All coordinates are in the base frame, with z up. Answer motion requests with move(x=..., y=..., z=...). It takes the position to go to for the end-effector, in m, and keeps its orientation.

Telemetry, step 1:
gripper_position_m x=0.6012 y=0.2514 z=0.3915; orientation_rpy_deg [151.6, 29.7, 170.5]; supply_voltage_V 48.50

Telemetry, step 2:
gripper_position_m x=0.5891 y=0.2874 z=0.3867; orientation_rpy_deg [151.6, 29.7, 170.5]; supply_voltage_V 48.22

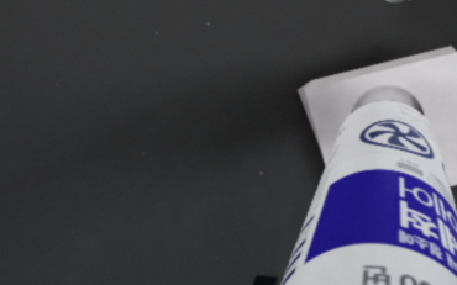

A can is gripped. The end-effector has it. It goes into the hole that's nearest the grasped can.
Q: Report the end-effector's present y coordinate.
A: 0.2874
